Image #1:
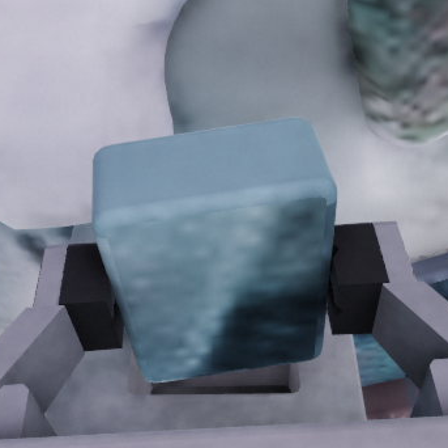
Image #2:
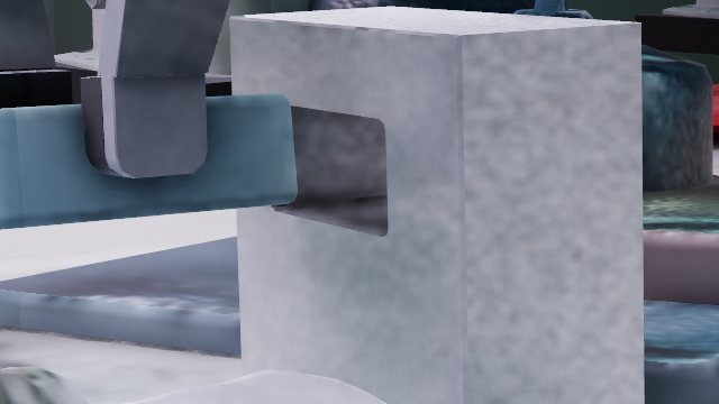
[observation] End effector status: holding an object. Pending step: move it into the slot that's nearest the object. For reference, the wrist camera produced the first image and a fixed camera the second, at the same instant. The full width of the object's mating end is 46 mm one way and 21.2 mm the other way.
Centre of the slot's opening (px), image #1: [212, 357]
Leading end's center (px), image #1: [227, 339]
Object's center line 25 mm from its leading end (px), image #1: [219, 281]
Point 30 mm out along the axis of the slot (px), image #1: [205, 293]
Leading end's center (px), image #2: [244, 151]
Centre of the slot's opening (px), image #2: [324, 167]
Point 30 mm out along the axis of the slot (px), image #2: [190, 181]
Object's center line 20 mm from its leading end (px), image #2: [154, 158]
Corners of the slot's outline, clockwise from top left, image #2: [266, 101], [385, 119], [388, 238], [270, 210]
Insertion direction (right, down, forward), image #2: [0.86, -0.10, 0.50]
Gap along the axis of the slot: 15 mm
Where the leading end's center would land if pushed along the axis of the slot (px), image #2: [312, 145]
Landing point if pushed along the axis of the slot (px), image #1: [230, 369]

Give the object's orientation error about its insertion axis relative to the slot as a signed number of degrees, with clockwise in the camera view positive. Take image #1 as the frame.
-8°

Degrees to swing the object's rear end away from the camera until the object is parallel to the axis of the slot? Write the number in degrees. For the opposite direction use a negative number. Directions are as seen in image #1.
1

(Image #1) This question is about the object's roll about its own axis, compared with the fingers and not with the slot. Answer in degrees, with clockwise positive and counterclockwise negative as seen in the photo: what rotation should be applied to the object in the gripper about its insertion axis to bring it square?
+5°

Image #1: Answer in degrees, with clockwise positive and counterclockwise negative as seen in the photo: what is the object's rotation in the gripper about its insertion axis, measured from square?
-5°

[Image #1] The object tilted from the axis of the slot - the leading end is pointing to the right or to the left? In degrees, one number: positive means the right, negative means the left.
1

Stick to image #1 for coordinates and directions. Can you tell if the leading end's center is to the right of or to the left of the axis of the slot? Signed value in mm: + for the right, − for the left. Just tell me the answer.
5

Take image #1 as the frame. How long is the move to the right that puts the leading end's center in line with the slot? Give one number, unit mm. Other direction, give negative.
-5

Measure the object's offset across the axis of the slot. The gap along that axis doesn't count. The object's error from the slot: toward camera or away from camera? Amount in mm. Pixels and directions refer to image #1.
Toward camera, 4 mm.

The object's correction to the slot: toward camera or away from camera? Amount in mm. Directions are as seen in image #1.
Away from camera, 4 mm.

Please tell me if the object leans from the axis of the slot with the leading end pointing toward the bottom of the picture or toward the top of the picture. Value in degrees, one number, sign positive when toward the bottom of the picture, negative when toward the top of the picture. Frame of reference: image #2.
1
